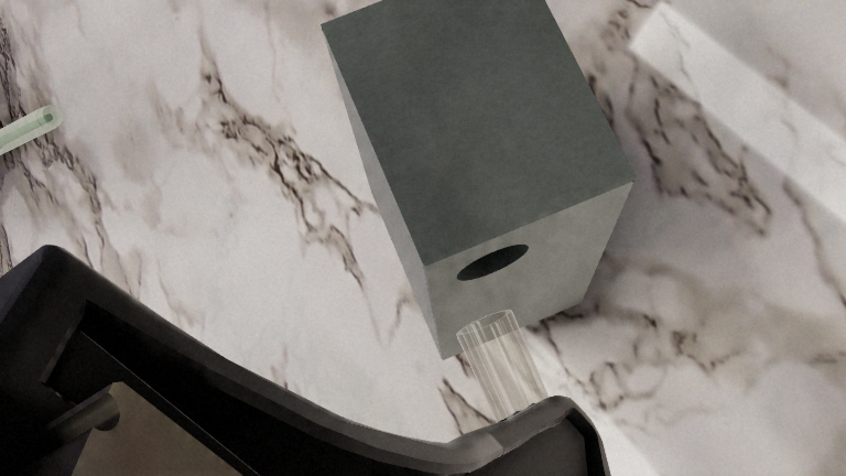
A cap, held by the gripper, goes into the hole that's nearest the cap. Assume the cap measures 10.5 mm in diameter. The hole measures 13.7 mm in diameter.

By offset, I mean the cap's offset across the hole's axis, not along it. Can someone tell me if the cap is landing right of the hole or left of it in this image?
It's landing left of it.
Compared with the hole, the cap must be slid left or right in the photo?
Right
